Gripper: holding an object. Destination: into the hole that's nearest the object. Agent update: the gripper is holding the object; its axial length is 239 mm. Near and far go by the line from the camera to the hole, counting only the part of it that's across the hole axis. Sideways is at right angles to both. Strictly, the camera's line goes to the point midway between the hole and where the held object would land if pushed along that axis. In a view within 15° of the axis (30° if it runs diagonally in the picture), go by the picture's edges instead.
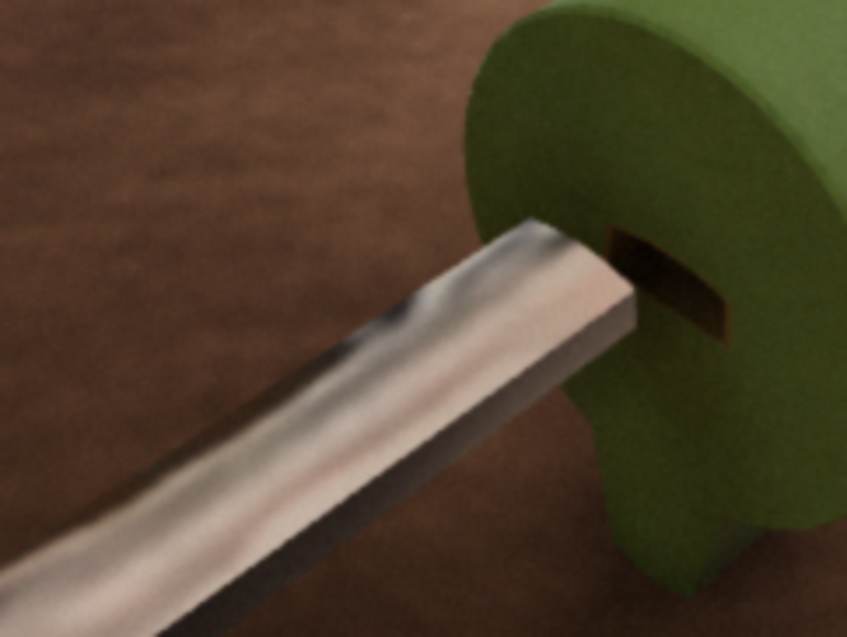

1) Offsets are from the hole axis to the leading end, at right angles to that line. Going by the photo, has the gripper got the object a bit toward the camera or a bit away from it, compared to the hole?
A bit away from the camera, 1 mm.
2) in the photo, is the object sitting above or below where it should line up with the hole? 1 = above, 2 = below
1
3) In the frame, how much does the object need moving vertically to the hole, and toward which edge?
5 mm, toward the bottom edge
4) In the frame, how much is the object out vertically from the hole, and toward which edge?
5 mm, toward the top edge
